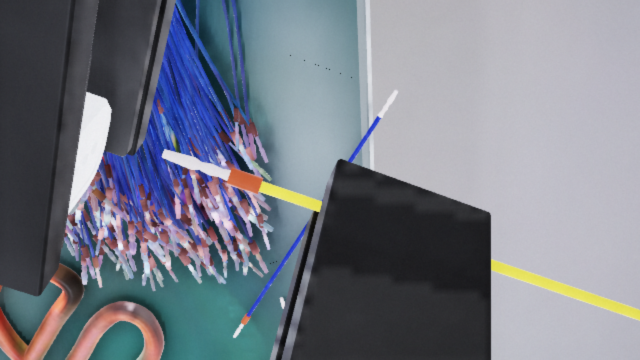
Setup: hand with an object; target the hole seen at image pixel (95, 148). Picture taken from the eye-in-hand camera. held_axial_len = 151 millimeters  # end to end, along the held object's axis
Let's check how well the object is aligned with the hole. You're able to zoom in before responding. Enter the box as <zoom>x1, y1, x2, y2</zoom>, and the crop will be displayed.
<zoom>10, 20, 250, 260</zoom>
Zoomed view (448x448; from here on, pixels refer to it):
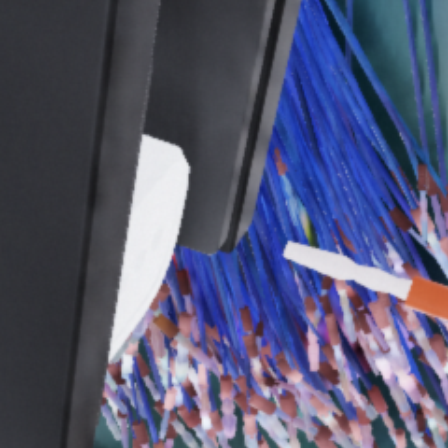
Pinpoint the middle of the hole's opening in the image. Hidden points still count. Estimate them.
[160, 239]
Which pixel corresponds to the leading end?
[286, 248]
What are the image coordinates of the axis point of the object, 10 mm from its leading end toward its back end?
[389, 284]
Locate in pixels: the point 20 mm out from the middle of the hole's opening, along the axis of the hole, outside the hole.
[357, 307]
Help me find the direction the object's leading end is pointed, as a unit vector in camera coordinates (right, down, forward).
[-0.94, -0.32, -0.10]
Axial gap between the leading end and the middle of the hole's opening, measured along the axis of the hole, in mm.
12.6 mm
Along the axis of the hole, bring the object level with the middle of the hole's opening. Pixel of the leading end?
[154, 203]
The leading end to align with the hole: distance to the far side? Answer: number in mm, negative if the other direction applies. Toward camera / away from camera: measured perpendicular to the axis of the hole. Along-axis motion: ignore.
6.8
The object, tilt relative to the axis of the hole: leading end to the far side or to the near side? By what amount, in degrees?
0.7° to the near side
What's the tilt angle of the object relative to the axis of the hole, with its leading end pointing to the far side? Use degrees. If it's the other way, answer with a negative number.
-0.7
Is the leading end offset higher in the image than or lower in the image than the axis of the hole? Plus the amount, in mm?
3.0 mm higher
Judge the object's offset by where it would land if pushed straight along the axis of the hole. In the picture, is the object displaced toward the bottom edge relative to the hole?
No
